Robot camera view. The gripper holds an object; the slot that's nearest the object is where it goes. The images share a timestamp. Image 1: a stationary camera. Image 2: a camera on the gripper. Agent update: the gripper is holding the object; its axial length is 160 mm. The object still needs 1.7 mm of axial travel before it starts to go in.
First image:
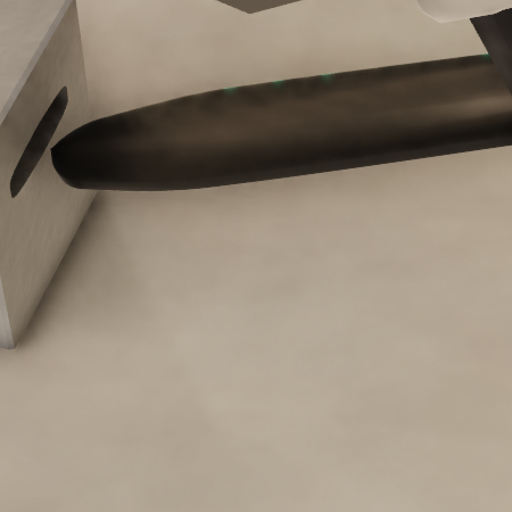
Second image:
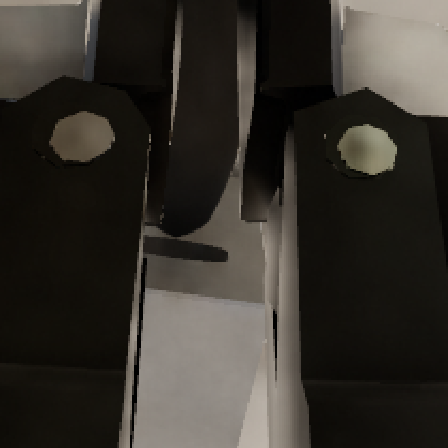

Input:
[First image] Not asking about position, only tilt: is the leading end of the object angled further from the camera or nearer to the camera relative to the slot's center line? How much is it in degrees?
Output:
Further, 14 degrees
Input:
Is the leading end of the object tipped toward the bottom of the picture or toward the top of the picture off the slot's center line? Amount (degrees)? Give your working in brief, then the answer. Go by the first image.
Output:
Leading end at (56, 158)
30 mm back along its center line: (322, 121)
If it were straight, that would be at (335, 231)
The difference has a component of 102.0 px toward the top of the picture
At about 10.32 px/mm, that's 102.0 / 10.32 = 9.9 mm
Its rear end leans asin(9.9 / 30) = 19° that way, so its leading end points toward the bottom of the picture
Final answer: Down, 19 degrees
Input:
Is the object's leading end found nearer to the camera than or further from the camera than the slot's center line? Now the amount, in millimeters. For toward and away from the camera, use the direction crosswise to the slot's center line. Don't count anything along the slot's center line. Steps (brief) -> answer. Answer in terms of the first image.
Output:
The first image: leading end at (56, 158), slot at (39, 141)
The second image: leading end at (176, 229), slot at (173, 248)
Let g be the gap along the axis, d the offset away from the first image's camera, and s the offset downward in the first image
s ≈ 1.3 mm
In the first image it looks 2.1 mm out along the axis: 0.94 g + 0.34 d = 2.1
In the second image it looks -0.1 mm across the axis (right is positive): -0.72 d + 0.7 s = -0.1
Solving: g = 1.7 mm, d = 1.4 mm
Final answer: Further, 1.4 mm
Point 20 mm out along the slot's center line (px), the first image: (224, 188)
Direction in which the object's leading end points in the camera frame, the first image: [-0.89, 0.09, 0.45]
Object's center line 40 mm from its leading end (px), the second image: (198, 20)
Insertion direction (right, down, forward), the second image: [-0.21, 0.91, 0.37]
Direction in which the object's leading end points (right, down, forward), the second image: [-0.10, 0.70, 0.70]
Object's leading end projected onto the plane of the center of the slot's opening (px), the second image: (174, 240)
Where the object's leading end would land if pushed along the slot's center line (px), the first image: (41, 154)
